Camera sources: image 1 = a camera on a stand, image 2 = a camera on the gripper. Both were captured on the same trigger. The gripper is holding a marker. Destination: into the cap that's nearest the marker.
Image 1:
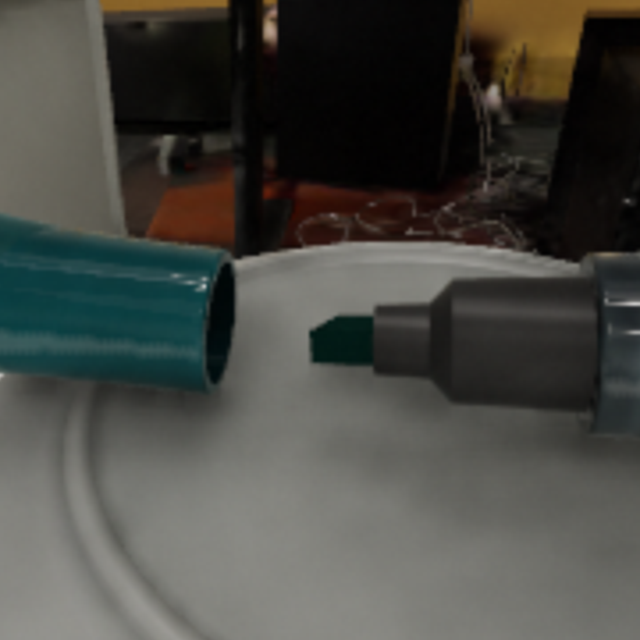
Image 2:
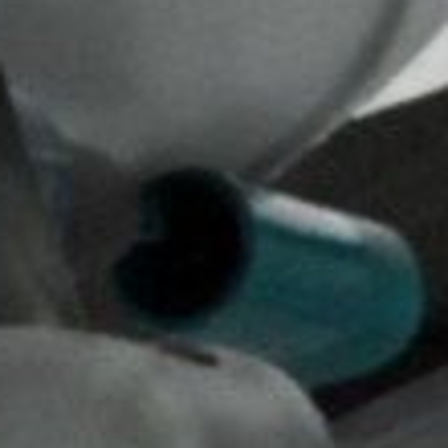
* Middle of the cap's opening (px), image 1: (221, 323)
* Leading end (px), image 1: (312, 341)
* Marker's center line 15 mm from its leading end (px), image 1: (473, 345)
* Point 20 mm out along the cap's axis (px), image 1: (412, 345)
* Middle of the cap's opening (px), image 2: (177, 249)
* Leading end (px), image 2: (147, 223)
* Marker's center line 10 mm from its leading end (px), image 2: (88, 212)
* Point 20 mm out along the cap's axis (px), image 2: (54, 206)
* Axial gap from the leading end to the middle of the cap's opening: 10.3 mm
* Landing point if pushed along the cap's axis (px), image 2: (206, 243)
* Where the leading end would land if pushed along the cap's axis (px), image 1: (214, 330)

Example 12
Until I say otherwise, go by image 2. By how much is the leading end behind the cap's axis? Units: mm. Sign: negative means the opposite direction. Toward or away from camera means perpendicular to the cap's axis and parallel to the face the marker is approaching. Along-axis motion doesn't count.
-2.8

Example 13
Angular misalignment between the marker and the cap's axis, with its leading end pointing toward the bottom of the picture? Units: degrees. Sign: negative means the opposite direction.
-4.7

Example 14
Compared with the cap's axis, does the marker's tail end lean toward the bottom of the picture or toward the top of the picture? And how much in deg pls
4.7° down

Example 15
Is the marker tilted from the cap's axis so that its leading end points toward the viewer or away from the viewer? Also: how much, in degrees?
5.5° away

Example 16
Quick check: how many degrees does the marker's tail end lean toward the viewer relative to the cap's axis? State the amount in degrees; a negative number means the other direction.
5.5

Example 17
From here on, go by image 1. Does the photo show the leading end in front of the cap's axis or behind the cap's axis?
In front

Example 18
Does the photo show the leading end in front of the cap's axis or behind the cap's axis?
In front
